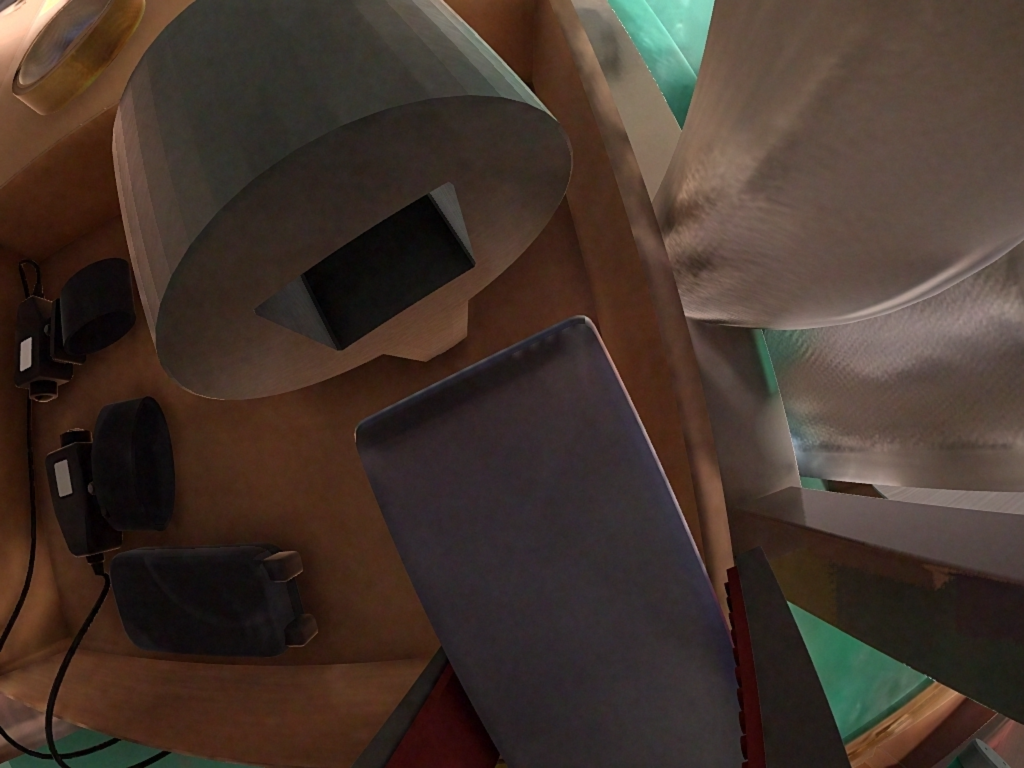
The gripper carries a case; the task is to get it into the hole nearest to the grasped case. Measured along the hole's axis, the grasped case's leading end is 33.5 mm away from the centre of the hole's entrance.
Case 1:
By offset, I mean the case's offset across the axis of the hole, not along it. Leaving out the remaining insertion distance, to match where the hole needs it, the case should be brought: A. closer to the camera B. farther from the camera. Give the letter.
B
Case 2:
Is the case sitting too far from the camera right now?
No
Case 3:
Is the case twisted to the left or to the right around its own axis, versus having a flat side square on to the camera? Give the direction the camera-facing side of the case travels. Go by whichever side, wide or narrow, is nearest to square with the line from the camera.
left
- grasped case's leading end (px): [492, 385]
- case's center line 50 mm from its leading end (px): [592, 610]
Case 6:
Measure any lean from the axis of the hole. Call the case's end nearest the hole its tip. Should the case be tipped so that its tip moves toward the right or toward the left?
Its tip should move toward the left.
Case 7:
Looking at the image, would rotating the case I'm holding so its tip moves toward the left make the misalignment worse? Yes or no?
No
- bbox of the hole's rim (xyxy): [250, 179, 476, 351]
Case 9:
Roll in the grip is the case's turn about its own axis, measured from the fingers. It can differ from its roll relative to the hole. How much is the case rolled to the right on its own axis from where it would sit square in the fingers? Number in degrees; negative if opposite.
14
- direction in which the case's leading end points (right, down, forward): [-0.40, -0.90, 0.19]
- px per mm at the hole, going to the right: 4.4
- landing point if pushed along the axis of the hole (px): [412, 255]
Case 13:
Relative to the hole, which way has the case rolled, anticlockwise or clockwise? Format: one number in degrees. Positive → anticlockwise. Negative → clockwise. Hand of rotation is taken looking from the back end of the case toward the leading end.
8
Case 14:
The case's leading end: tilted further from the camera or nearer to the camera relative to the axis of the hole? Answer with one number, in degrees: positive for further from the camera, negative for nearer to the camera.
5
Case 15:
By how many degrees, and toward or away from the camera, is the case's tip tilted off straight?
5 degrees, away from the camera.
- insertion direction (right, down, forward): [-0.53, -0.85, 0.09]
